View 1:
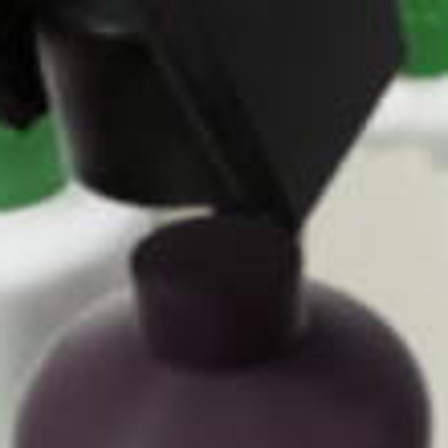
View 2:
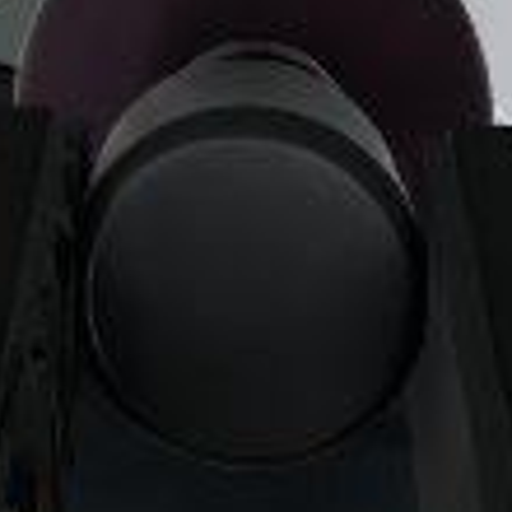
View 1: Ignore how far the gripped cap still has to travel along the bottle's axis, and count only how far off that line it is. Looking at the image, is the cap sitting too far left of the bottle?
Yes
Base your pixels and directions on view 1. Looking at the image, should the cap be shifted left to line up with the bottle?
No
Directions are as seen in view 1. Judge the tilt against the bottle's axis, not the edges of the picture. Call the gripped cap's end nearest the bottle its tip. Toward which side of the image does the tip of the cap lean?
Right
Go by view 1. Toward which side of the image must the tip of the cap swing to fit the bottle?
Left
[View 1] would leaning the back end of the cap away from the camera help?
yes
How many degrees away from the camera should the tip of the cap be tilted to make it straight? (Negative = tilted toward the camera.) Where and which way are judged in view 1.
-3°
